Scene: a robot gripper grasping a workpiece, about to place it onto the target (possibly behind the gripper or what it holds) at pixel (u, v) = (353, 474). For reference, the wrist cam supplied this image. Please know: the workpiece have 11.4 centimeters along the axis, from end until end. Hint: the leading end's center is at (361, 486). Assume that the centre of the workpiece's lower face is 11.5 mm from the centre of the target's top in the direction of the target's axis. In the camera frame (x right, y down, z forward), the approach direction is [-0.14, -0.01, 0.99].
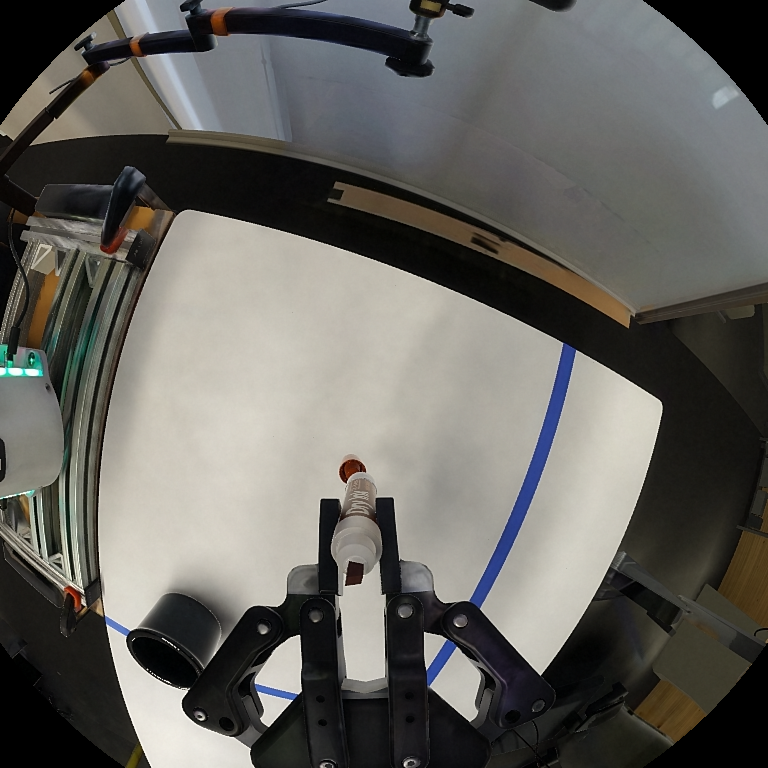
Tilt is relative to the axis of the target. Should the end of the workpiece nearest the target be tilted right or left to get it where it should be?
left

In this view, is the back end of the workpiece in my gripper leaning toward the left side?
Yes

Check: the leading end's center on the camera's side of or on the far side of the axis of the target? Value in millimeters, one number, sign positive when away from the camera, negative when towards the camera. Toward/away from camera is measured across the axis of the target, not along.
+4.5

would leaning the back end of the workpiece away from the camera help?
yes

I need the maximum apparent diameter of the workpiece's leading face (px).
30

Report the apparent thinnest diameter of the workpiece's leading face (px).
28

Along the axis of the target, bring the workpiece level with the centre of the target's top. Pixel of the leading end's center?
(360, 480)

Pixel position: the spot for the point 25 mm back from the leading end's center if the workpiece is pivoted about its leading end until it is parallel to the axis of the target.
(364, 500)

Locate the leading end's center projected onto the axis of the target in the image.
(354, 480)

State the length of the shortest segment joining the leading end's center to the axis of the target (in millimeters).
5.9
